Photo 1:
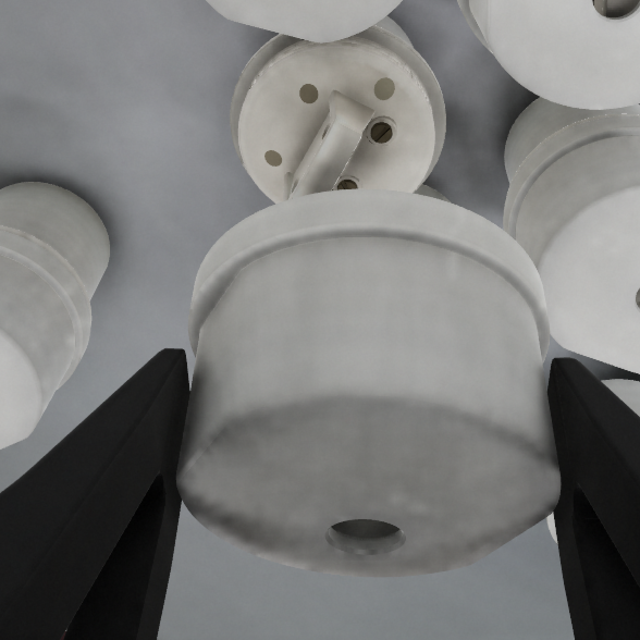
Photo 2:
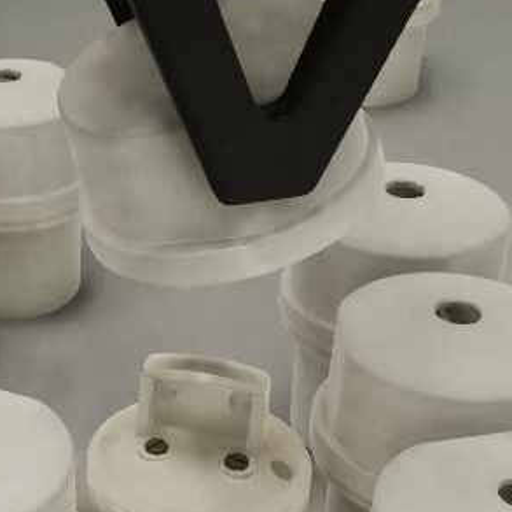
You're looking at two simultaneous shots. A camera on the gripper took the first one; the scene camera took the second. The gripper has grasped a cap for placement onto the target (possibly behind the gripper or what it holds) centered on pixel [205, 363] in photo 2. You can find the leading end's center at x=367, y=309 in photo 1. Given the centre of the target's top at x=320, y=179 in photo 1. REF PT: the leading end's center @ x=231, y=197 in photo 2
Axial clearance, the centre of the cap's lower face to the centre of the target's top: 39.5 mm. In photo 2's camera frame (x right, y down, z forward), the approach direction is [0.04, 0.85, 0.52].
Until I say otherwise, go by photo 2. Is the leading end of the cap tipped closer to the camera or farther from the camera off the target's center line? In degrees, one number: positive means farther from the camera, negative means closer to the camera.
5

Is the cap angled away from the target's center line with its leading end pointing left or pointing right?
right

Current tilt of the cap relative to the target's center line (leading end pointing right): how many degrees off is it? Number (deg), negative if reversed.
15

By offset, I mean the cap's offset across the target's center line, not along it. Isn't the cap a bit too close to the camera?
Yes

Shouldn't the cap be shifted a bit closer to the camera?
No
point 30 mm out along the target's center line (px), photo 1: x=308, y=270
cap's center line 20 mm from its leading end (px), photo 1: x=366, y=442
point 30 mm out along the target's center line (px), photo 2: x=213, y=221
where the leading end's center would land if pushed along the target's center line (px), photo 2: x=219, y=391
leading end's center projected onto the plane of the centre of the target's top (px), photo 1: x=368, y=180

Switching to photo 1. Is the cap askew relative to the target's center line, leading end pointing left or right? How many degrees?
1° left
